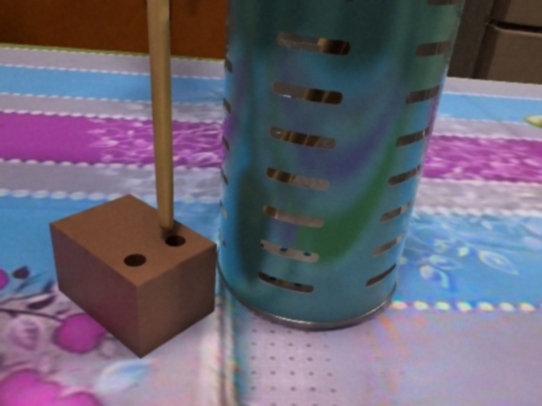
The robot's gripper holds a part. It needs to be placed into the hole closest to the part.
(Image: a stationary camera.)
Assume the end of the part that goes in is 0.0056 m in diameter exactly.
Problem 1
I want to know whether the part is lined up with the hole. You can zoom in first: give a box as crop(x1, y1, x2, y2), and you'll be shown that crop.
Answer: crop(110, 160, 230, 280)
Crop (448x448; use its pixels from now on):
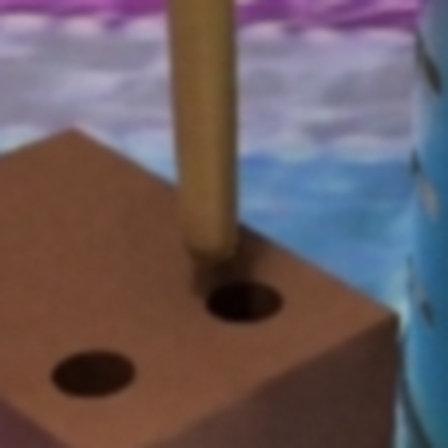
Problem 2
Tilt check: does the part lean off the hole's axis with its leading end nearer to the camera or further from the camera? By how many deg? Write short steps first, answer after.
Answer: If it were straight, the part would be seen about 58° from end-on
It's seen about 71° from end-on
Its tail end leans 71 - 58 = 13° further from the camera, so its leading end points nearer to the camera
=> nearer, 13°
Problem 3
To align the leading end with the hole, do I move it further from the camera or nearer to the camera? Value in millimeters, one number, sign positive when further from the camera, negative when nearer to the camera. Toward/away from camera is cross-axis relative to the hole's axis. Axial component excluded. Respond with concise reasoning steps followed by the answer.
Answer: Leading end at (210, 262), hole at (244, 302)
Gap along the axis ≈ 3.7 mm
Pushed straight in, it lands at (211, 297)
Its miss has a component of 5.7 px further from the camera
Scale that way ≈ 6.15 px/mm
Offset = 5.7 / 6.15 = 0.9 mm
=> -0.9
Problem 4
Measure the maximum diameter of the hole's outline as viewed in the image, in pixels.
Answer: 79 px
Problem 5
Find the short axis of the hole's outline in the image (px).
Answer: 42 px
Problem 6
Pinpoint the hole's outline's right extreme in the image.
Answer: (283, 301)
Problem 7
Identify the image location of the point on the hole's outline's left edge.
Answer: (204, 303)
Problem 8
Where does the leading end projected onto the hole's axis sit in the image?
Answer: (244, 266)
